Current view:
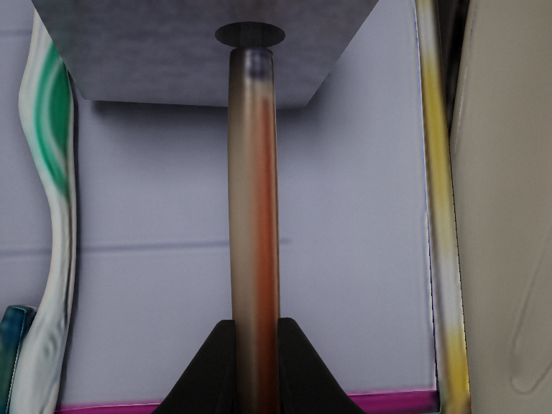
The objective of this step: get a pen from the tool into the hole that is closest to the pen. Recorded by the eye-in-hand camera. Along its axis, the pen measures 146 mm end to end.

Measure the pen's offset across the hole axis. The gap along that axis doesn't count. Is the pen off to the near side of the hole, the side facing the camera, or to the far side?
far
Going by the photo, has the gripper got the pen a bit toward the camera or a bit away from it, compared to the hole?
A bit away from the camera, 1.9 mm.
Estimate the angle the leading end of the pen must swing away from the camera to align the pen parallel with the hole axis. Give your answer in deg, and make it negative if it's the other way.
-1
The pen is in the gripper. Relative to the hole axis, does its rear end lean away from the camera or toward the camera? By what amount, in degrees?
toward, 1°
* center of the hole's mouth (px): [250, 35]
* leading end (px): [251, 53]
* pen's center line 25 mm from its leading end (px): [253, 167]
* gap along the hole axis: 3.2 mm
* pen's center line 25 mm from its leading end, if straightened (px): [250, 168]
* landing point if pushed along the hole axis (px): [251, 39]
